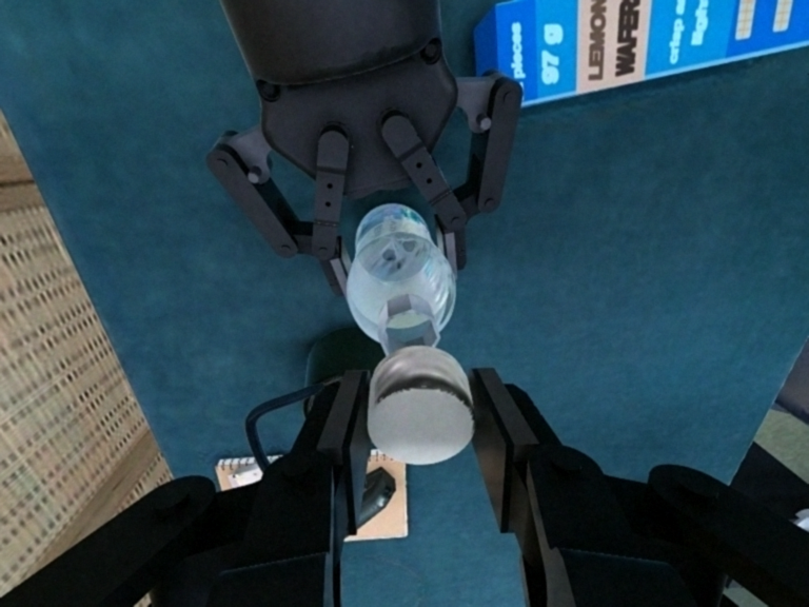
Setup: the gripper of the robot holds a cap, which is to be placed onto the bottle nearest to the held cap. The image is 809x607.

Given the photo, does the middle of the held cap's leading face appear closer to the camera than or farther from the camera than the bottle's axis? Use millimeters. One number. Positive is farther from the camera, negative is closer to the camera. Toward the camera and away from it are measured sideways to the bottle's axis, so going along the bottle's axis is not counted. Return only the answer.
-1.6
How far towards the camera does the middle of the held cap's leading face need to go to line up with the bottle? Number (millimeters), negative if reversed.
-1.6
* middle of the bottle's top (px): (409, 337)
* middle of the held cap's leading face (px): (418, 383)
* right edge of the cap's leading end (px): (464, 377)
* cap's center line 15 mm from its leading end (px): (421, 418)
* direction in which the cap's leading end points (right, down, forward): [-0.02, -0.45, 0.89]
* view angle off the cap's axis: 40°
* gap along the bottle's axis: 31.5 mm
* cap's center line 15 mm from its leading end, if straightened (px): (424, 417)
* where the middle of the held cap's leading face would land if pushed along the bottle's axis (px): (409, 334)
